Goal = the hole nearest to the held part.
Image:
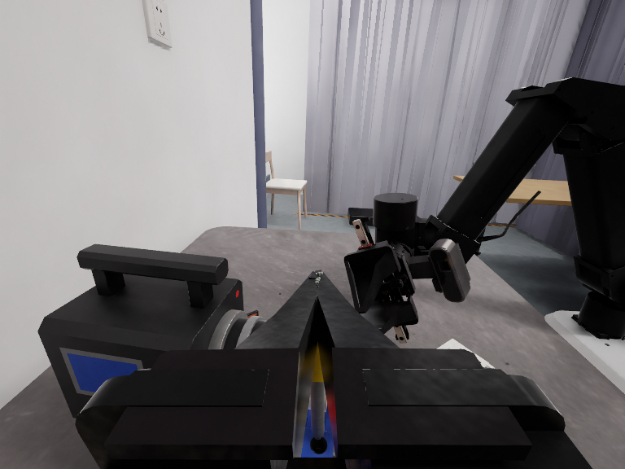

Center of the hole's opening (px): [318, 444]
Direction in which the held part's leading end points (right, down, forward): [0.02, 0.91, 0.41]
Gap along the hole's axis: 1 mm
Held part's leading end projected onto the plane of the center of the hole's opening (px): [317, 437]
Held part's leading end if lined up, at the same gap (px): [318, 443]
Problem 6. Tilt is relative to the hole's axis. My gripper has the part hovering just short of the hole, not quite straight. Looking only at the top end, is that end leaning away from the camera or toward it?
Toward the camera.
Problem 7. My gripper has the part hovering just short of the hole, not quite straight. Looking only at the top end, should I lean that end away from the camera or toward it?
Away from the camera.
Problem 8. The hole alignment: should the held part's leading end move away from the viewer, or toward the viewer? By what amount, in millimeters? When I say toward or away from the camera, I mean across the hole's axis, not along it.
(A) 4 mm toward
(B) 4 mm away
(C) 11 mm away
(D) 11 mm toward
A
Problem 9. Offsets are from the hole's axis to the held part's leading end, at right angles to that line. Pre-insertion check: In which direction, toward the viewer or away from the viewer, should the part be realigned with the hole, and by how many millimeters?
Toward the viewer, 4 mm
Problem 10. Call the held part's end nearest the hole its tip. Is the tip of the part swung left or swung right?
It's swung right.
